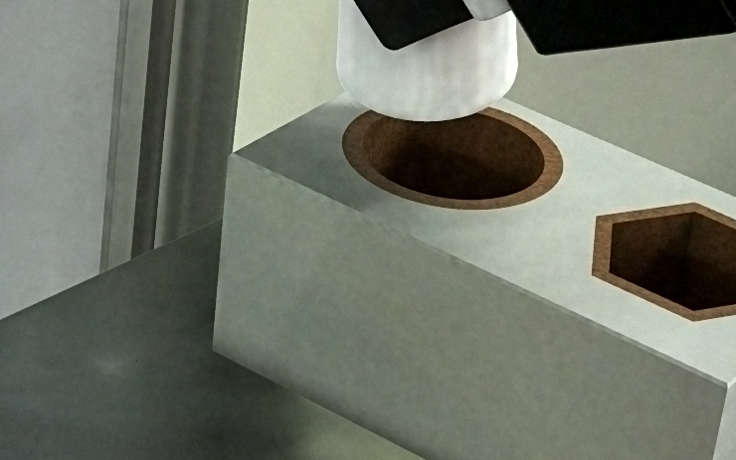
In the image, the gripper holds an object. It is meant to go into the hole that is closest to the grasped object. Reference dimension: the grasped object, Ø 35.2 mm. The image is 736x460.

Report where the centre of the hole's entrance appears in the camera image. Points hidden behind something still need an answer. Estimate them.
(452, 152)
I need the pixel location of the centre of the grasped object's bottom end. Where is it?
(427, 75)
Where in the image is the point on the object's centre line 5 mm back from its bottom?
(427, 54)
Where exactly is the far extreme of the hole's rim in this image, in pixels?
(458, 109)
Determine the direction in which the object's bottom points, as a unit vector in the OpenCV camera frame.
[0.01, 0.78, 0.62]
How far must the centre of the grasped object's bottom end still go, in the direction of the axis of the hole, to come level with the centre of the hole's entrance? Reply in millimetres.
13.8 mm
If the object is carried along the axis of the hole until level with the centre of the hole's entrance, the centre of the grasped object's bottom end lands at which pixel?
(419, 137)
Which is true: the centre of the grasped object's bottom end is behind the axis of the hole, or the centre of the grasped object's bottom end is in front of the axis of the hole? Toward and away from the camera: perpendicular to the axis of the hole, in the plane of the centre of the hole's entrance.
Behind
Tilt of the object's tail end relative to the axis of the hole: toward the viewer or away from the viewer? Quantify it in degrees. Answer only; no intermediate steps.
Toward, 6.2°
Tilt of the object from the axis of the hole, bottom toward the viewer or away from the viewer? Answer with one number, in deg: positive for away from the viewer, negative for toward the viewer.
+6.2
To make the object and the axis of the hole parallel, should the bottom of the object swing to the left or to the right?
Left
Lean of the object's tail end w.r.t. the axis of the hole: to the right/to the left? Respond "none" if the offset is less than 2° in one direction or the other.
Left
